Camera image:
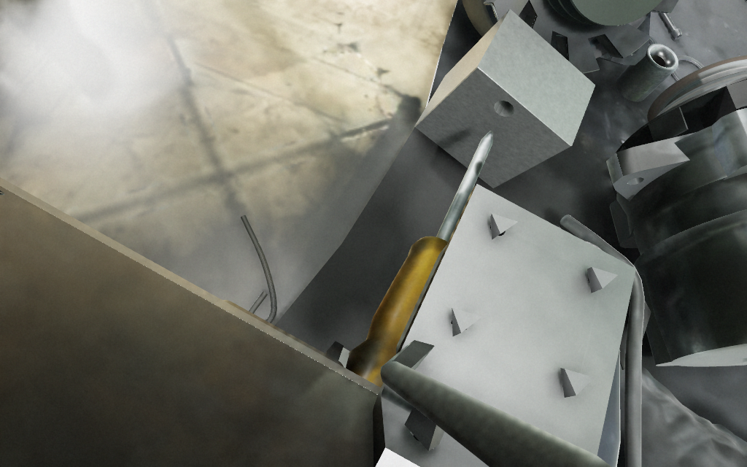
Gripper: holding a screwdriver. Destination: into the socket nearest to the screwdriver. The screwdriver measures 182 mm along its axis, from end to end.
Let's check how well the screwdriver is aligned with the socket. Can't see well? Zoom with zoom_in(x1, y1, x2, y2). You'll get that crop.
zoom_in(430, 70, 540, 180)
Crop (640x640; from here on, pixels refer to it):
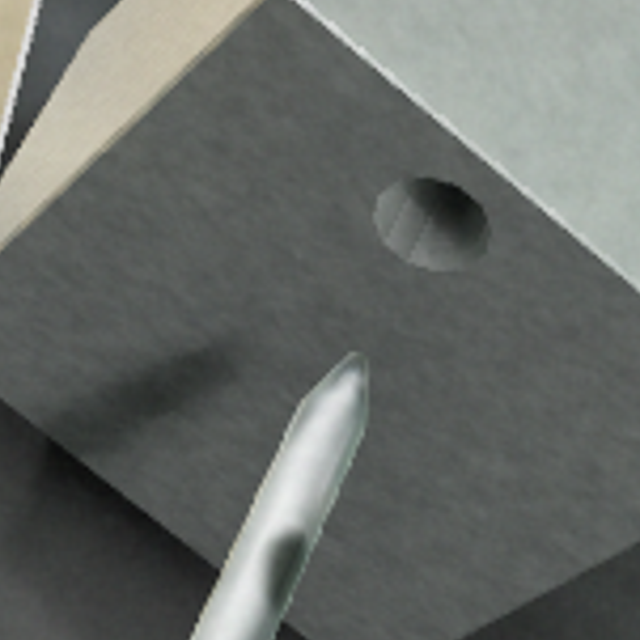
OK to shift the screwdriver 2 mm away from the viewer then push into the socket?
Not yet. That move goes the wrong way. Tilt the screwdriver's back end 9° away from the viewer, pivoting on its leading end. Move the screwdriver 2 mm toward the viewer. Then slide it straight in.
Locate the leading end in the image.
(357, 360)
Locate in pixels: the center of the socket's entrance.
(431, 225)
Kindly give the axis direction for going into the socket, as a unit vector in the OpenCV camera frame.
[0.45, -0.78, 0.43]
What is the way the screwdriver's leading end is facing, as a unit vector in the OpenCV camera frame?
[0.41, -0.72, 0.56]
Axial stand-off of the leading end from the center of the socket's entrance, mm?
17 mm
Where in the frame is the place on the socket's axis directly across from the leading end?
(370, 347)
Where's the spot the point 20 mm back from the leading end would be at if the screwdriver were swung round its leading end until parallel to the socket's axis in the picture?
(280, 515)
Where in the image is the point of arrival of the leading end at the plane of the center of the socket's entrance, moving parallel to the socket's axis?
(419, 238)
